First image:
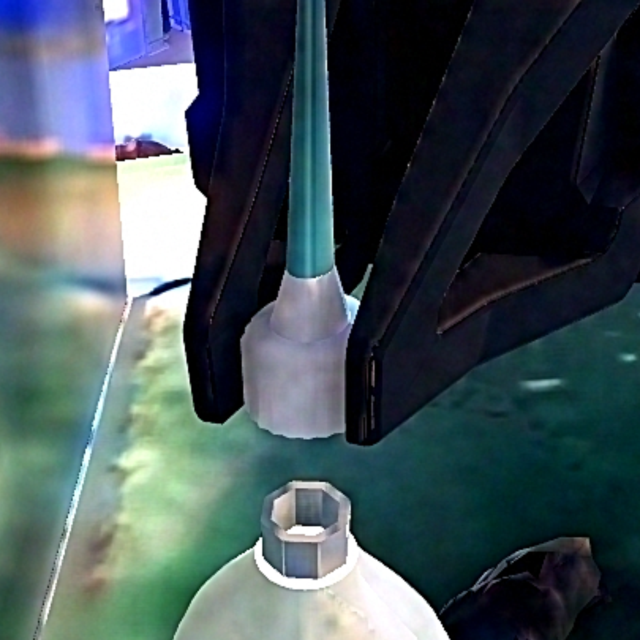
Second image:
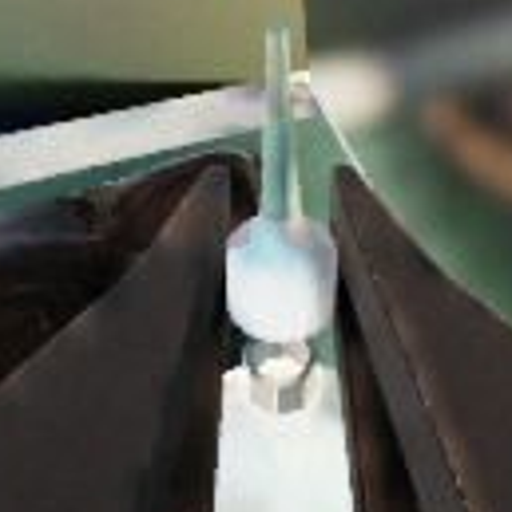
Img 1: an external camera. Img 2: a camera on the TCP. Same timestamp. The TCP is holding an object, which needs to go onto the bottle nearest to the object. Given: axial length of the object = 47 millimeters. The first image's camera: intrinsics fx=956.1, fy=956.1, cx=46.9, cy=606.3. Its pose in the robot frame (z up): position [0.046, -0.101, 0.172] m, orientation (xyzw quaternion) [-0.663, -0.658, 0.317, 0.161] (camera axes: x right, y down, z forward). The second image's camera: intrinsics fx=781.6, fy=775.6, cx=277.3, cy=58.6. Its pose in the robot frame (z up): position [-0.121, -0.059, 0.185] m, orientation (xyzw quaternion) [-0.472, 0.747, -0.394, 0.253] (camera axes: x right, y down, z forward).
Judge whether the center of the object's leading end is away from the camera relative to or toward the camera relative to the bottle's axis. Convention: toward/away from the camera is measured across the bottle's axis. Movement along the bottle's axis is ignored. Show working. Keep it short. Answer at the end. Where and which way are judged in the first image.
The first image: bottom at (309, 397), bottle at (305, 510)
The second image: bottom at (281, 297), bottle at (280, 353)
Let g be the gap along the axis, d the offset away from the first image's camera, and s the offset to the right in the first image
s ≈ 0.7 mm
In the first image it looks 14.1 mm out along the axis: 0.7 g + 0.71 d = 14.1
In the second image it looks 7.8 mm out along the axis: 0.57 g - 0.77 d - 0.27 s = 7.8
Solving: g = 17.5 mm, d = 2.6 mm
Final answer: Away
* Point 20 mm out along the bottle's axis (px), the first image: (304, 395)
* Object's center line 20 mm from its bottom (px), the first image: (310, 253)
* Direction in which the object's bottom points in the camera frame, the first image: [0.20, 0.63, 0.75]
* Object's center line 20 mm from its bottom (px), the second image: (279, 199)
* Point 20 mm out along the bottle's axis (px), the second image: (279, 271)
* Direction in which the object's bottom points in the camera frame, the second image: [0.01, 0.83, 0.56]
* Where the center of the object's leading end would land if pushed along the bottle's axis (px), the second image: (282, 368)
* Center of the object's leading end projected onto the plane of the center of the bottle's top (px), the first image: (310, 497)
